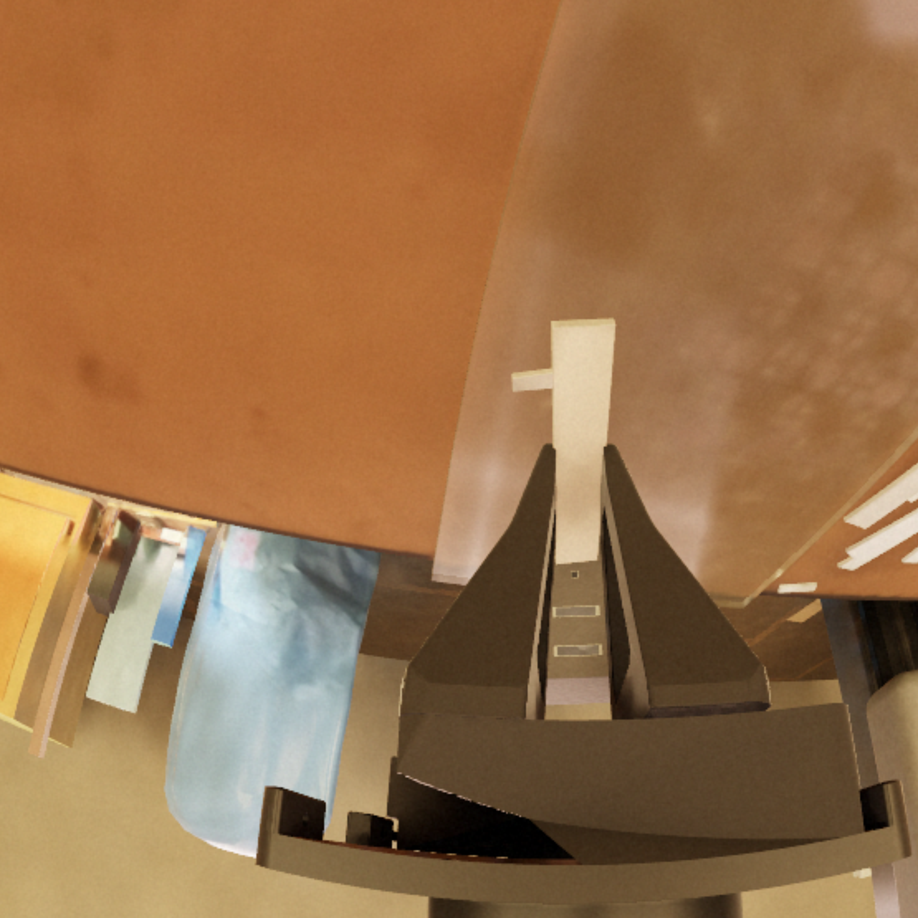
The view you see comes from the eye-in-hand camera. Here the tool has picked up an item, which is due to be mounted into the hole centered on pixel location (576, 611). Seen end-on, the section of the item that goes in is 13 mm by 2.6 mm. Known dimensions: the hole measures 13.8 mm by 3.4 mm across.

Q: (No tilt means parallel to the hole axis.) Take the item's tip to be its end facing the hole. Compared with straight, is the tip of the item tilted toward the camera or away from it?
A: The tip is tilted 4.8° toward the camera.
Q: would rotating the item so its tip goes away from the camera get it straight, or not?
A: yes
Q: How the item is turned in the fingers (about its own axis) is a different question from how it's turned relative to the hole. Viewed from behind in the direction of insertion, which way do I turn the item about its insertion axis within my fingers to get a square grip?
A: Clockwise
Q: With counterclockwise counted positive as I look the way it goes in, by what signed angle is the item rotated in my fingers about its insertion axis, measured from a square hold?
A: 6.4°
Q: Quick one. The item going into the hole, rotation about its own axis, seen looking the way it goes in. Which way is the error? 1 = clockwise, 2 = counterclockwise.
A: 2
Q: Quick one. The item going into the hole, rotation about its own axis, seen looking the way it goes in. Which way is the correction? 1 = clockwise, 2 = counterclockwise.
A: 1
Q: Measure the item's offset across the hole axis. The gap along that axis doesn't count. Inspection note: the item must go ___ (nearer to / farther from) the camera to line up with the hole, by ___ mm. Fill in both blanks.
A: Nearer to, 6.0 mm
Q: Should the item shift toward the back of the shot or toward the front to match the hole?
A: Toward the front
